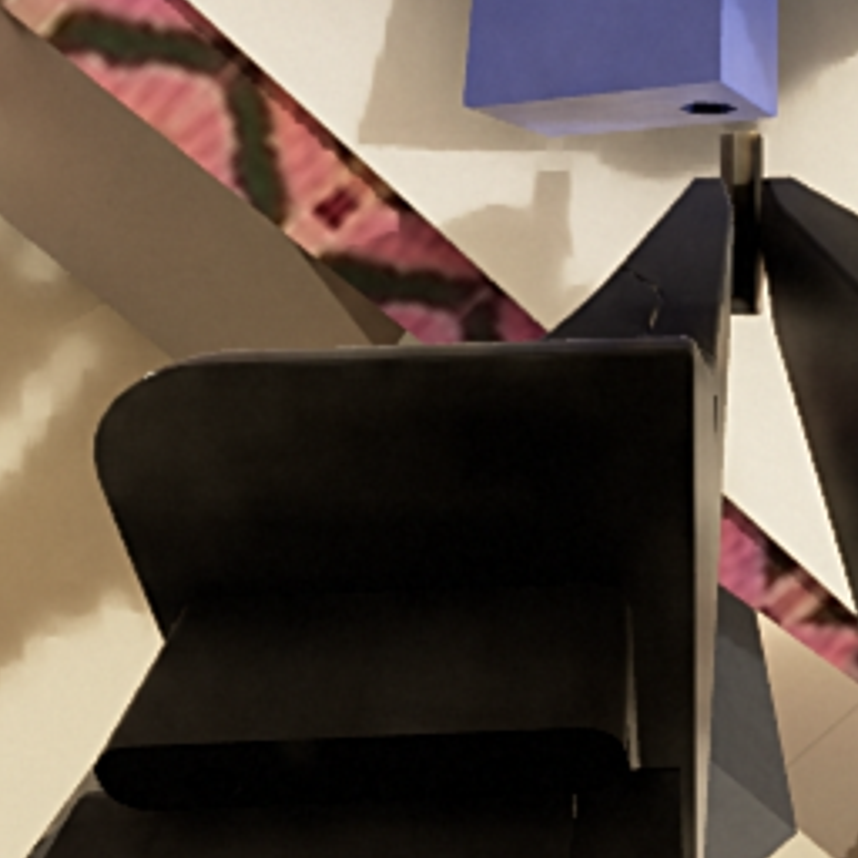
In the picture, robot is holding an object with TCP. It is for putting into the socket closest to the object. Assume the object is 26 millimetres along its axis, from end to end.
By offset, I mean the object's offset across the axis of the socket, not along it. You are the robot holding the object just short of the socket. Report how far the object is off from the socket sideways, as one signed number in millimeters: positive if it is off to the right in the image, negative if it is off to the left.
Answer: +5 mm
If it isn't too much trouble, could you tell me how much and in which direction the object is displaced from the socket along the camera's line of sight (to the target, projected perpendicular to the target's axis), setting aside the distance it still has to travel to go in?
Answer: 4 mm away from the camera
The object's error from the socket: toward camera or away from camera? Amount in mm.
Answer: Away from camera, 4 mm.
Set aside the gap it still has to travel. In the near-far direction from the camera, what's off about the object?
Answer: It's too far from the camera.
